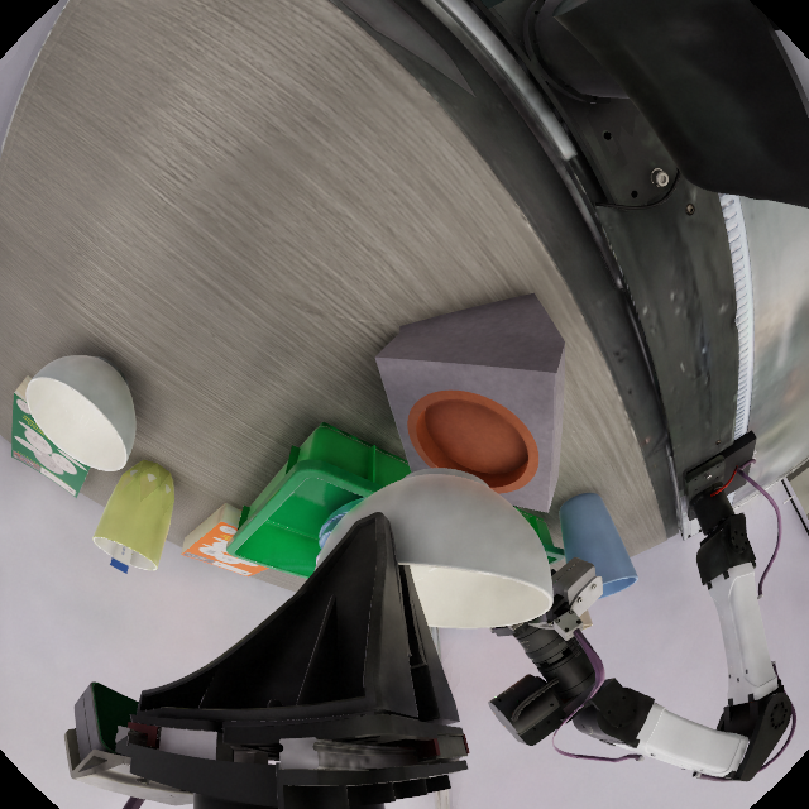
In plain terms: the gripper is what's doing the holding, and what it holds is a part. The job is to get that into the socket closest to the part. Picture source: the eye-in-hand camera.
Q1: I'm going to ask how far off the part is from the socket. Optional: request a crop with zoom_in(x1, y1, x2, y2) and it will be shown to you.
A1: zoom_in(290, 380, 590, 680)
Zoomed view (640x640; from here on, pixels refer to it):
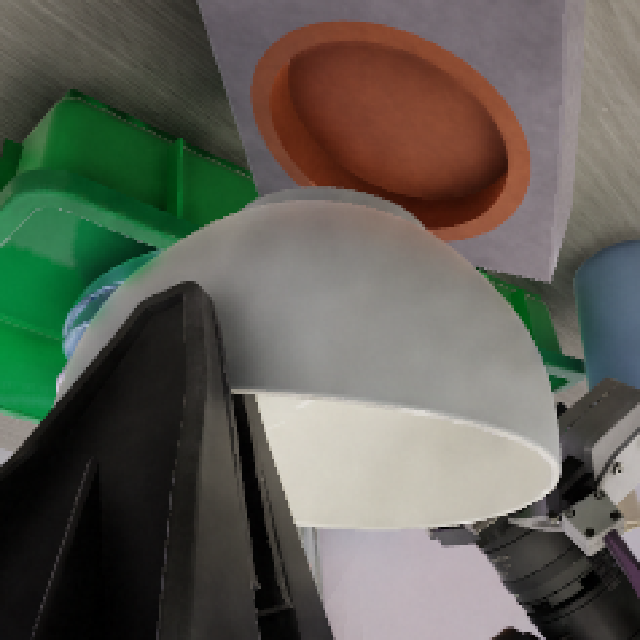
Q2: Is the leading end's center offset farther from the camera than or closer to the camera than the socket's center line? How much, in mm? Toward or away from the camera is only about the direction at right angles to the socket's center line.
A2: farther, 0.1 mm
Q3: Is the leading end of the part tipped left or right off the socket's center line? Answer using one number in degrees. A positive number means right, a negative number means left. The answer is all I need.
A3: -18
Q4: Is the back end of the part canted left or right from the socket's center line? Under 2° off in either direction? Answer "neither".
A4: right
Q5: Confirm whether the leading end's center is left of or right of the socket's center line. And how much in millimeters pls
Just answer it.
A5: left, 0.1 mm
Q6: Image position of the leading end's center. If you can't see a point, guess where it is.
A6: (330, 243)
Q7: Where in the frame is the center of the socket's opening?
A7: (384, 143)
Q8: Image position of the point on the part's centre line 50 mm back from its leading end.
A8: (307, 415)
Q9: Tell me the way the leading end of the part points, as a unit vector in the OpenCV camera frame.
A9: [0.17, -0.70, 0.70]
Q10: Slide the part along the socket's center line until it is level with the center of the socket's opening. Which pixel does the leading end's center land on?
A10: (383, 143)
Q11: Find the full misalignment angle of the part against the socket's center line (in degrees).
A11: 18°
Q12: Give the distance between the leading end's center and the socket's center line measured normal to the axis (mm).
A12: 0.1 mm
